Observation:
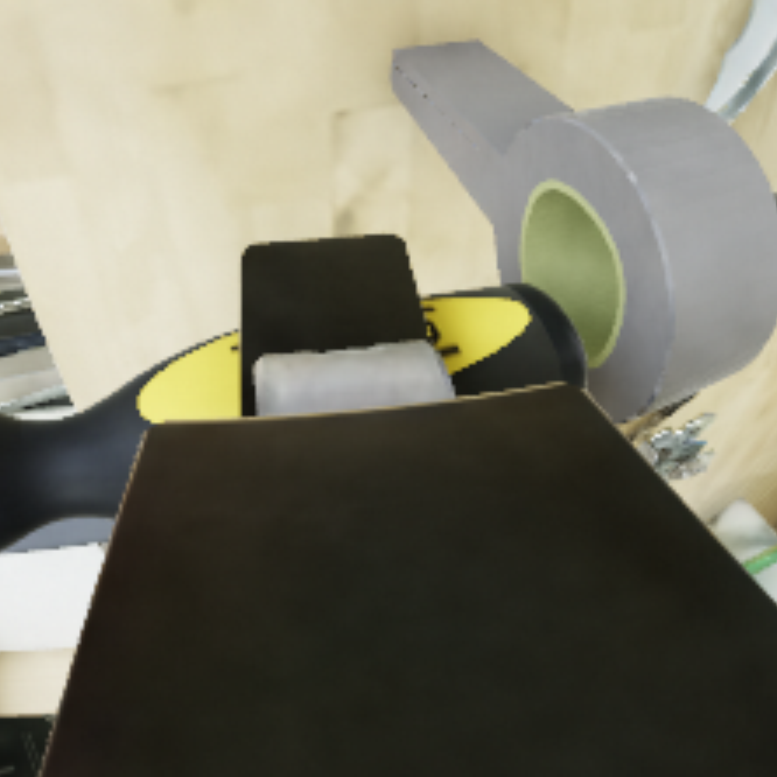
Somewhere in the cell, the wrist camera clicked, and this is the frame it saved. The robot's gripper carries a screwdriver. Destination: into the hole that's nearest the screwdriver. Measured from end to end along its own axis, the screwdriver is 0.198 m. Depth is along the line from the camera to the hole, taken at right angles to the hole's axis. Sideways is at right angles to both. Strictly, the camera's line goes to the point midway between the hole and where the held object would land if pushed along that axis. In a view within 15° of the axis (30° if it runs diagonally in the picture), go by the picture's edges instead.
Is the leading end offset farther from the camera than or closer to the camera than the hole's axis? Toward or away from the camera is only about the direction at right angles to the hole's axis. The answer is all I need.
Closer
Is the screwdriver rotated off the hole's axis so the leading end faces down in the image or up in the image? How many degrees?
Up, 1 deg
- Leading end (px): (560, 350)
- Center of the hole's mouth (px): (566, 275)
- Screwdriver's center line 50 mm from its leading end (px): (227, 442)
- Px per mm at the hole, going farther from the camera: 3.0
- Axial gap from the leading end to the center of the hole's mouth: 8.9 mm
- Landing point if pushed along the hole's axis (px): (608, 334)
